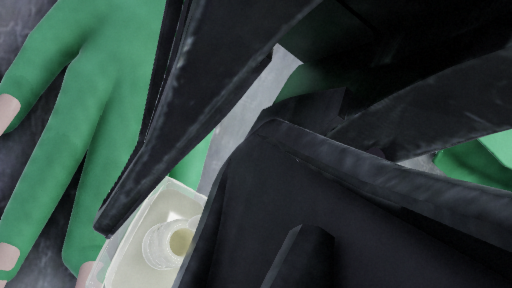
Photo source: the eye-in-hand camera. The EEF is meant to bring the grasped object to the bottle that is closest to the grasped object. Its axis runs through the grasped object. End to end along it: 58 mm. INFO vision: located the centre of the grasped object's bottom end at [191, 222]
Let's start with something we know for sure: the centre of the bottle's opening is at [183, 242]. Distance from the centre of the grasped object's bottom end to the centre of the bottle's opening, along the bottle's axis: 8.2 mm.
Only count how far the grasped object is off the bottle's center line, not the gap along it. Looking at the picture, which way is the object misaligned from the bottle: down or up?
Up
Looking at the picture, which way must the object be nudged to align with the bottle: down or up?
Down
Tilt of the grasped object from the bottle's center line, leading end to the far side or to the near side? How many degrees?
Near side, 1.6°
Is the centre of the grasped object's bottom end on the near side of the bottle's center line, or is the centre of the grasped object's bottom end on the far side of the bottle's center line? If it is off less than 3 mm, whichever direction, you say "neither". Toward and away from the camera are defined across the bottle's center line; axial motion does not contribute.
neither
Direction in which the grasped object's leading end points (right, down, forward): [-0.52, 0.14, 0.84]
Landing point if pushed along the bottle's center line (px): [179, 227]
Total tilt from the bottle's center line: 6.8°
